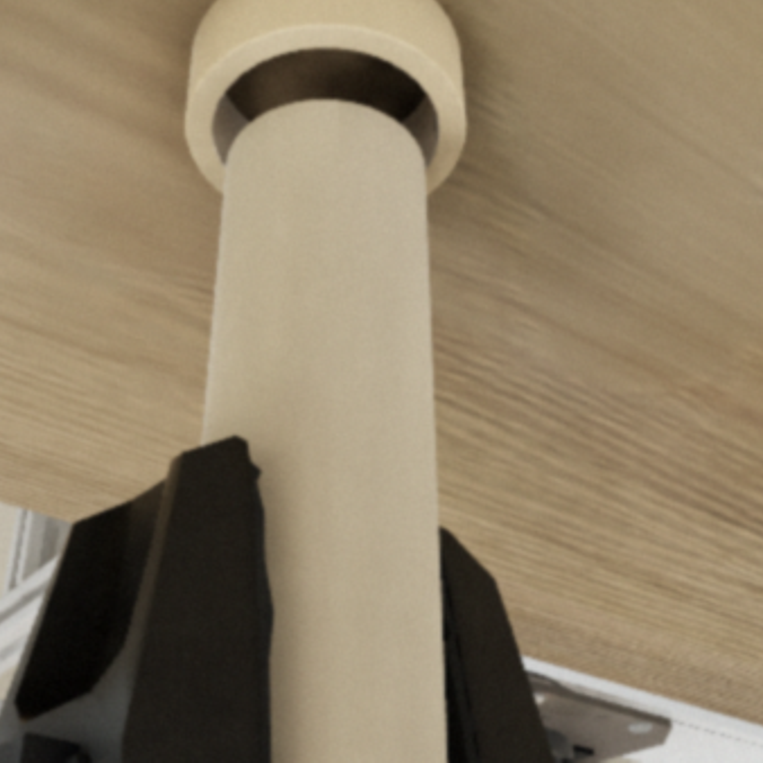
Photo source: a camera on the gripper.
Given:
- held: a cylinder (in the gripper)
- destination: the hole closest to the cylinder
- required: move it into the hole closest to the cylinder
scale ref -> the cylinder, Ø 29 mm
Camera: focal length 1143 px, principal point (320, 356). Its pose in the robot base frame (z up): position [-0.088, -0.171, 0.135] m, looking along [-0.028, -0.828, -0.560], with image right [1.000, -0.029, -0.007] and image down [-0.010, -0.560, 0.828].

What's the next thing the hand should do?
Shift the cylinder 3.7 mm to the near side. Then guide it straight in.
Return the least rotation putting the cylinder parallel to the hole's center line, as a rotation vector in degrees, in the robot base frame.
[0, 1, 0]
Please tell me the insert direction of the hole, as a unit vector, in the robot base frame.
[0.00, 0.00, -1.00]
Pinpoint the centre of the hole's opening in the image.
(325, 137)
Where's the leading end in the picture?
(325, 171)
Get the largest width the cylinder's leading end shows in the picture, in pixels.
198 px
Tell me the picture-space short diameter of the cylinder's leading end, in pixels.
136 px
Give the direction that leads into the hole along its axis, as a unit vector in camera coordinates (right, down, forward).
[0.01, -0.83, 0.56]
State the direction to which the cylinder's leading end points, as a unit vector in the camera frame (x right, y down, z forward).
[0.02, -0.83, 0.56]
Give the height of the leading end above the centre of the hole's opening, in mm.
3.3 mm
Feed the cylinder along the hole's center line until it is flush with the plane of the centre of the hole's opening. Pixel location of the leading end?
(325, 155)
